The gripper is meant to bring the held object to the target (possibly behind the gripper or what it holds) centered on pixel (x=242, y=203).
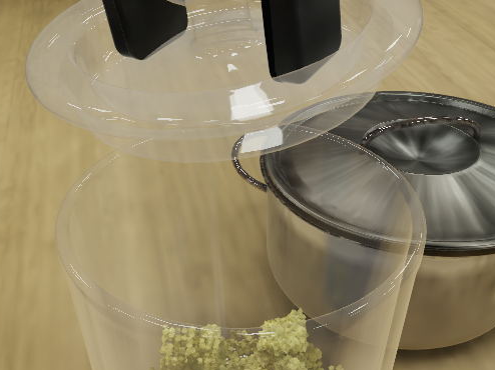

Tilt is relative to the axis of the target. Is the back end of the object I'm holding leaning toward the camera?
Yes.
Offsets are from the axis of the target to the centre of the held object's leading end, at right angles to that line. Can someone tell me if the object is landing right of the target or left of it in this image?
It's landing left of it.
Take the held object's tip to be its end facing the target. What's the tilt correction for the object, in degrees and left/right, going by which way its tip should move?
8° left
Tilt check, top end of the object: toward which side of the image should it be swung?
Right
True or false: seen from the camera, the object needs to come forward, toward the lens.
True
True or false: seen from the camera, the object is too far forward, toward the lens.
False
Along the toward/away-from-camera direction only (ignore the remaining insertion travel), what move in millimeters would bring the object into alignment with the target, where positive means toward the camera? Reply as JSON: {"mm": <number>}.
{"mm": 24}
